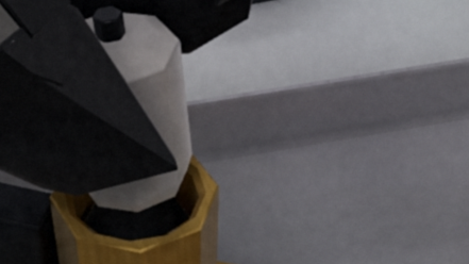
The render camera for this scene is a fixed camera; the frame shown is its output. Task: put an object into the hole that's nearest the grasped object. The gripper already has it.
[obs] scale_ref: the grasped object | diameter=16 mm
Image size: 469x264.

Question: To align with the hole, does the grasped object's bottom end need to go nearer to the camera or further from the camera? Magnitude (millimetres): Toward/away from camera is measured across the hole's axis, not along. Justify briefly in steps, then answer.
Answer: Bottom at [134, 177], hole at [135, 190]
Gap along the axis ≈ 2.9 mm
Pushed straight in, it lands at [135, 192]
Its miss has a component of 1.7 px nearer to the camera
Scale that way ≈ 4.66 px/mm
Offset = 1.7 / 4.66 = 0.4 mm
=> Further, 0.4 mm
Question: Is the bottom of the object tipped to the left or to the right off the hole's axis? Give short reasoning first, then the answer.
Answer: Bottom at [134, 177]
20 mm back along its center line: [115, 60]
If it were straight, that would be at [127, 62]
The difference has a component of 12.7 px to the left
At about 7.75 px/mm, that's 12.7 / 7.75 = 1.6 mm
Its top leans asin(1.6 / 20) = 5° that way, so its bottom points to the right
=> Right
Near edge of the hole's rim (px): [137, 237]
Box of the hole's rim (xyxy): [70, 147, 200, 237]
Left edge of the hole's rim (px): [68, 193]
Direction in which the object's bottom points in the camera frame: [0.06, 0.69, 0.72]
